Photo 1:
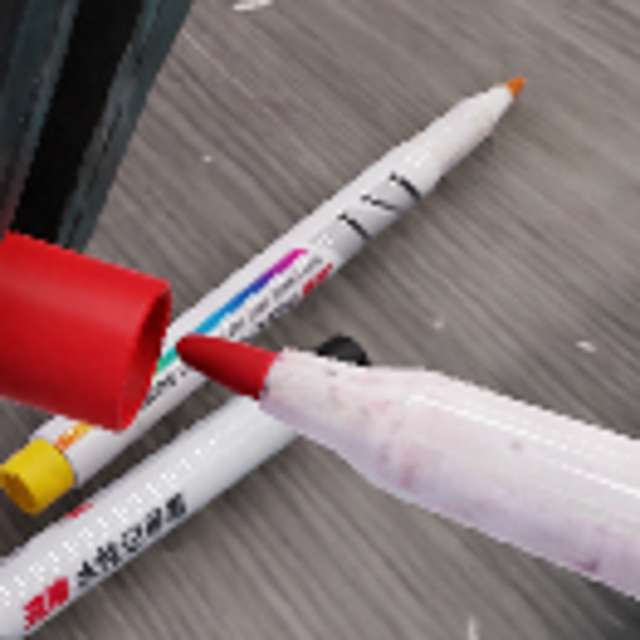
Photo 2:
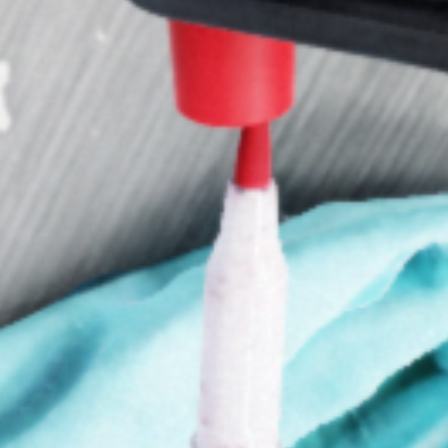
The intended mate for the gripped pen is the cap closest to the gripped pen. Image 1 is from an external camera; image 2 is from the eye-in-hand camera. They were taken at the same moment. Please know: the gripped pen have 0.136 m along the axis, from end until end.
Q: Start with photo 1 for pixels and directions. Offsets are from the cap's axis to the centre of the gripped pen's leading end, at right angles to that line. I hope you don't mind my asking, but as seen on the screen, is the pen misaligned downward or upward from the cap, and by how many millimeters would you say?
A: Upward, 1.7 mm
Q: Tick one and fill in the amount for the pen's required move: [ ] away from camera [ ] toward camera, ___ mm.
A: Toward camera, 1.9 mm
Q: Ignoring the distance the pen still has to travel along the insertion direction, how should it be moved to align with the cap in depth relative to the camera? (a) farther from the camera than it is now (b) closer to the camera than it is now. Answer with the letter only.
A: b
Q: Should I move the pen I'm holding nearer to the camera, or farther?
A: I should move it nearer.
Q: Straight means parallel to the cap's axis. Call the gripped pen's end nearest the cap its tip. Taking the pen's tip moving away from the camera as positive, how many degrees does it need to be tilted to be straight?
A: -7.9°
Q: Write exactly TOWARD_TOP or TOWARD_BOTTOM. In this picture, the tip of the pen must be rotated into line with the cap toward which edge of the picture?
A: TOWARD_BOTTOM
